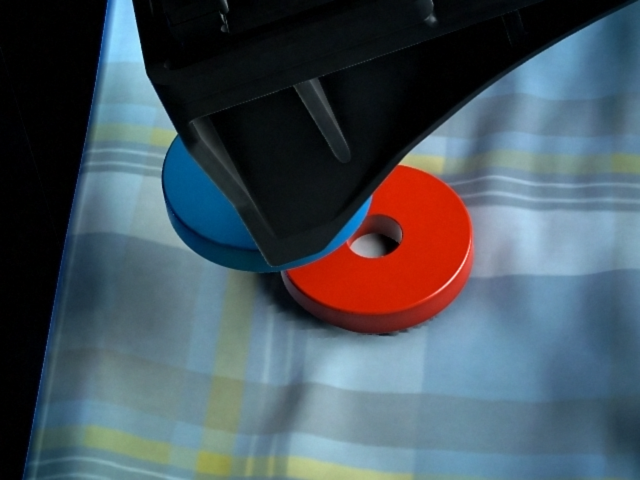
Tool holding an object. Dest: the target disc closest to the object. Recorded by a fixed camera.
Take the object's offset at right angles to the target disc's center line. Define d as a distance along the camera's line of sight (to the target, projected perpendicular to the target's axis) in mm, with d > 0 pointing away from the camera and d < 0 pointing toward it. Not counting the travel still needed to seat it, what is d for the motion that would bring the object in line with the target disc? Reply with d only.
7.9

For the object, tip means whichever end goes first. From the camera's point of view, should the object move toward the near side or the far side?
Toward the far side.

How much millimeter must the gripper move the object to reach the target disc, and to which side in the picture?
21.7 mm to the right

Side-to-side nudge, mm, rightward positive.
21.7 mm

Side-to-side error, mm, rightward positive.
-21.7 mm
